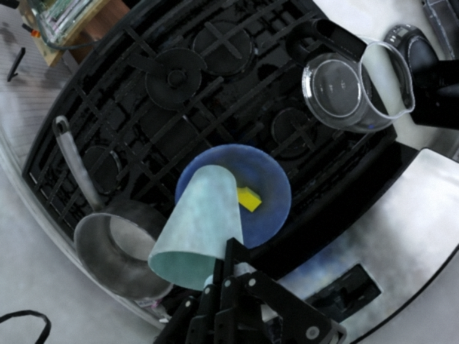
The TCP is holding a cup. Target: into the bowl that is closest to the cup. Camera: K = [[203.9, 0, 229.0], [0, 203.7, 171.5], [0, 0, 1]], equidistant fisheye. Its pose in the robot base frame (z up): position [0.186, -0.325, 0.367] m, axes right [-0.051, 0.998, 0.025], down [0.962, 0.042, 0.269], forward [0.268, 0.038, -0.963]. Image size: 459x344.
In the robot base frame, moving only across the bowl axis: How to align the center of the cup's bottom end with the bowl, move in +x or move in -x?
+x

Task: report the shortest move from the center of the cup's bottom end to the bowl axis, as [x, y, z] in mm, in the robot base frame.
[37.5, 27.5, 0.0]

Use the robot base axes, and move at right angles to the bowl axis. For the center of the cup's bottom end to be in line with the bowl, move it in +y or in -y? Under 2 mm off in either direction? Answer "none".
+y

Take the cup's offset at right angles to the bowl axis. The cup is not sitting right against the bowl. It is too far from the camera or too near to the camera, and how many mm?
Too near to the camera, by 38.8 mm.

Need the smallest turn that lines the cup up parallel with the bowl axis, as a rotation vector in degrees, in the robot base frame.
[-5, -23, 0]

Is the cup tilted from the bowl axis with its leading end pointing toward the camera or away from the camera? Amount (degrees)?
toward, 22°

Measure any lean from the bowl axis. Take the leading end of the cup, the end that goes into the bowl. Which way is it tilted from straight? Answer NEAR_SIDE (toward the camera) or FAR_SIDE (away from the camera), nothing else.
NEAR_SIDE

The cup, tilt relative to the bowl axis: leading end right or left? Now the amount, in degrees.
right, 6°

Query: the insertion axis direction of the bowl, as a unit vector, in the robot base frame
[0.00, 0.00, -1.00]

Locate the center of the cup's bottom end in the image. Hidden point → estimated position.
[214, 181]

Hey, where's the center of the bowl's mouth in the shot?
[233, 204]

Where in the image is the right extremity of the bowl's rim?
[289, 202]

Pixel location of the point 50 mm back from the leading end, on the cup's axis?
[208, 210]

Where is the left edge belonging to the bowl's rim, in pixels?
[176, 204]

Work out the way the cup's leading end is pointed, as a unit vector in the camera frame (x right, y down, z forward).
[0.08, -0.61, 0.79]

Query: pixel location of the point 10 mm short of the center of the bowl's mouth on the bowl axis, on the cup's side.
[233, 207]

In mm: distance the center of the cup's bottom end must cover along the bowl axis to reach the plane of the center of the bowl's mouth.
Unclear at this size: probably 0 to 27 mm. A closer look would settle it.

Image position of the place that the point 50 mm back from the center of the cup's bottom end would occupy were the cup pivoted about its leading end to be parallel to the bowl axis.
[212, 196]

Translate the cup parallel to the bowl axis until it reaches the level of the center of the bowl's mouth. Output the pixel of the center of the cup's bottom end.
[214, 178]
